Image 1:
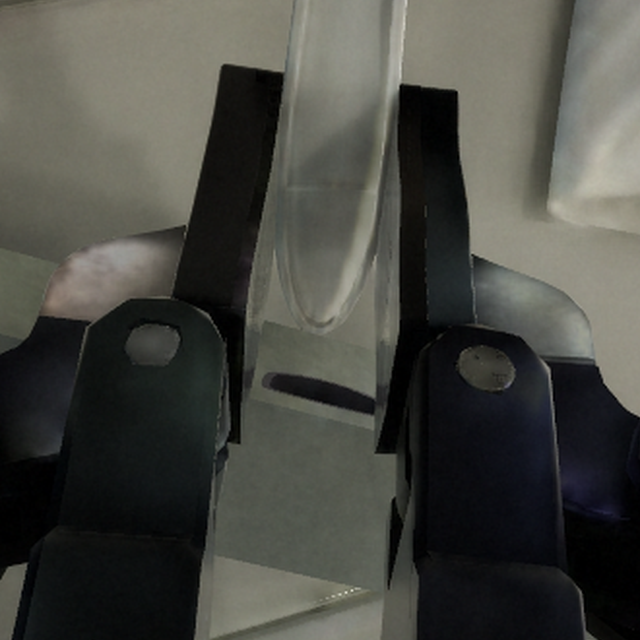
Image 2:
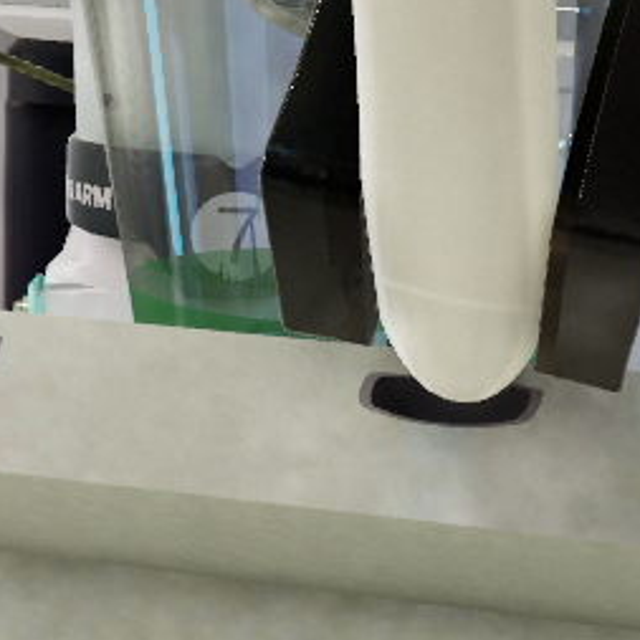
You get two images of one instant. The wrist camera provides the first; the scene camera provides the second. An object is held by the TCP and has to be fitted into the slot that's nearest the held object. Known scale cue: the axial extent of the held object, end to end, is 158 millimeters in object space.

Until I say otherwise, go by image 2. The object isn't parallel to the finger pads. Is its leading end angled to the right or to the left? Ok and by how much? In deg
0°
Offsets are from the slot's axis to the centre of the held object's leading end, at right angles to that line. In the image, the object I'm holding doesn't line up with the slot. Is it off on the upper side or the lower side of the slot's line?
lower
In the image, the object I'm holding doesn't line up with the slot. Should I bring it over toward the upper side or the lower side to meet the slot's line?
upper
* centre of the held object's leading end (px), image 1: (317, 330)
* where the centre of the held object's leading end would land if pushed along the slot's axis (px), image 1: (298, 374)
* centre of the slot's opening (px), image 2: (448, 401)
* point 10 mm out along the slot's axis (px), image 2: (417, 357)
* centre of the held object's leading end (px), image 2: (460, 393)
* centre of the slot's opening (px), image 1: (324, 392)
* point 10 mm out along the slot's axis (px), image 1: (350, 337)
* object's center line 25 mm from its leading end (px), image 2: (458, 262)
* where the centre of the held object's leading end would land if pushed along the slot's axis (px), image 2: (483, 427)
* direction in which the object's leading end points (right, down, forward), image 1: [-0.10, 0.75, 0.65]
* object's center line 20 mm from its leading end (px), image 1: (331, 203)
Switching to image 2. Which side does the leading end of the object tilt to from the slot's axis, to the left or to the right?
left
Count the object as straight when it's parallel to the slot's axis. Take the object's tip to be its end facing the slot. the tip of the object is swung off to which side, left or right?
left
